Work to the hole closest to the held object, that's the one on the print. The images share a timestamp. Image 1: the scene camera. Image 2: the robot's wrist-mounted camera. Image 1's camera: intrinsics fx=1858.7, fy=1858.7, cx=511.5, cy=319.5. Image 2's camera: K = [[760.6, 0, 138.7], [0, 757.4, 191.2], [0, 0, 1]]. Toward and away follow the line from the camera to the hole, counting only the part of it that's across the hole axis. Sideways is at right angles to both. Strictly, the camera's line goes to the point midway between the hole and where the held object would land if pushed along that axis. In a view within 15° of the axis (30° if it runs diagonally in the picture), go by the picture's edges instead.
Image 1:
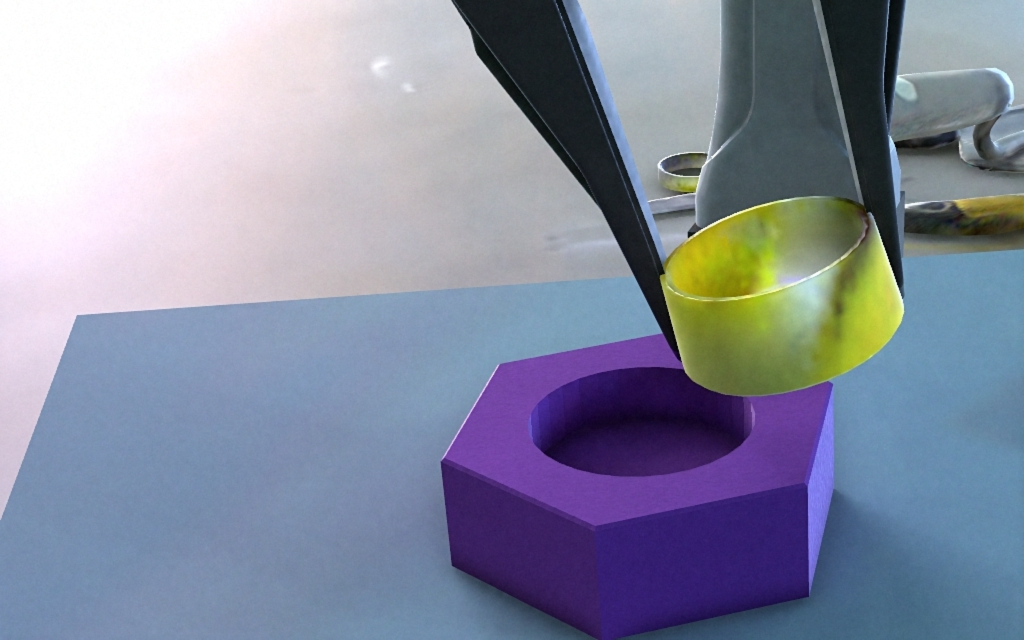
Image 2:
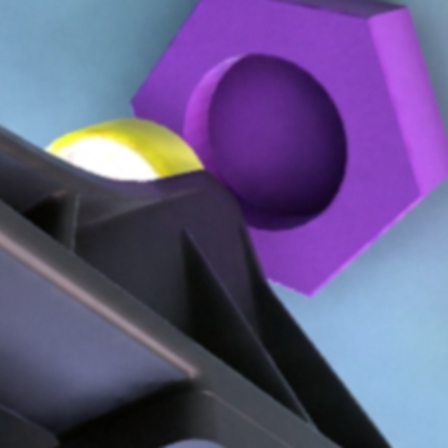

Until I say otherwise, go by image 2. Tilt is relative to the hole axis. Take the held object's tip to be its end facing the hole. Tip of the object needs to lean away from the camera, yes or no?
No
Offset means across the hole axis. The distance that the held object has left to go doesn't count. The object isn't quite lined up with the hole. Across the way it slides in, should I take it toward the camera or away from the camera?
toward
